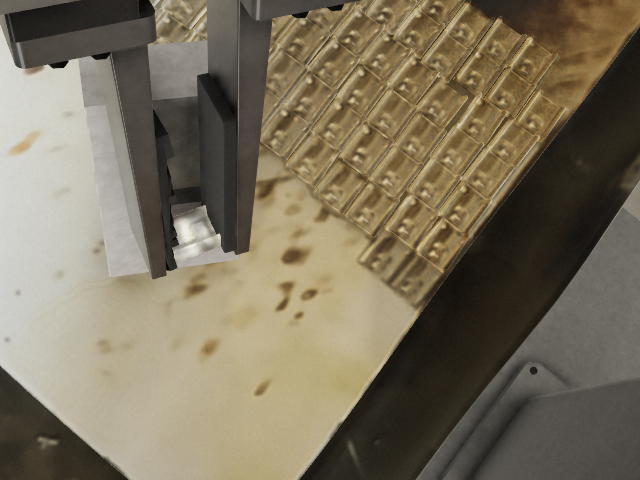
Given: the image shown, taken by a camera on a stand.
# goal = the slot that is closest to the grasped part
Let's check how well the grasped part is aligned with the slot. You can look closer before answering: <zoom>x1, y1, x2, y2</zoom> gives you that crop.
<zoom>110, 170, 220, 280</zoom>
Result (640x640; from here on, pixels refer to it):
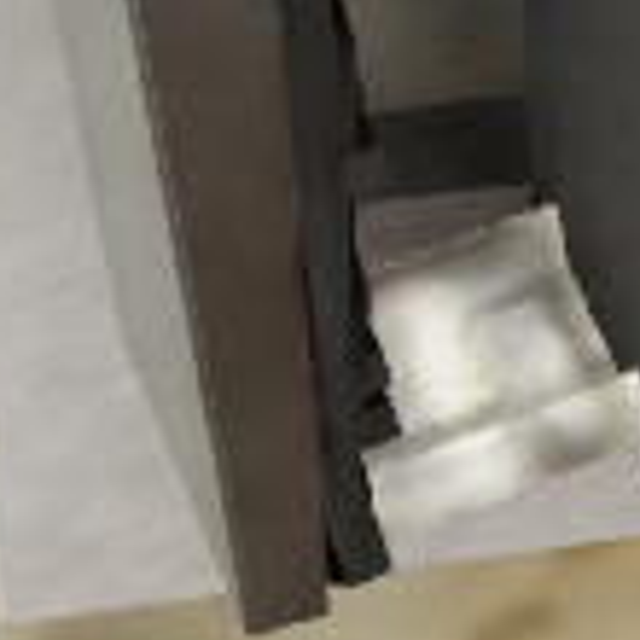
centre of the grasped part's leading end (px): (416, 278)
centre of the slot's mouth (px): (390, 155)
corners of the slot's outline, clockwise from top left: (203, 132), (570, 89), (571, 178), (211, 222)
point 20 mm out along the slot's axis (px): (454, 470)
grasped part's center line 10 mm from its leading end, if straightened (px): (448, 438)
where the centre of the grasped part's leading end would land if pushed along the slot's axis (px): (392, 156)
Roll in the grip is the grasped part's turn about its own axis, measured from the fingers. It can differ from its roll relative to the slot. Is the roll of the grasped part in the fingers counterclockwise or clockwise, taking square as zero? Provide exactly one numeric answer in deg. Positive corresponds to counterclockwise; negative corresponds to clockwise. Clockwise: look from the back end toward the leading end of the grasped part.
8
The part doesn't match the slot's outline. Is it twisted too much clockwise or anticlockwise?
anticlockwise
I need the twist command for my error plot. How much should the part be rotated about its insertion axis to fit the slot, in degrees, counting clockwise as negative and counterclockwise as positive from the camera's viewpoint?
-9°
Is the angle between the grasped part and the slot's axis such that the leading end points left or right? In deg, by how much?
10° left
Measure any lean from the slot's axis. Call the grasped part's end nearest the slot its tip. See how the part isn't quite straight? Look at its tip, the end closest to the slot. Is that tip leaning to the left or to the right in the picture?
Left
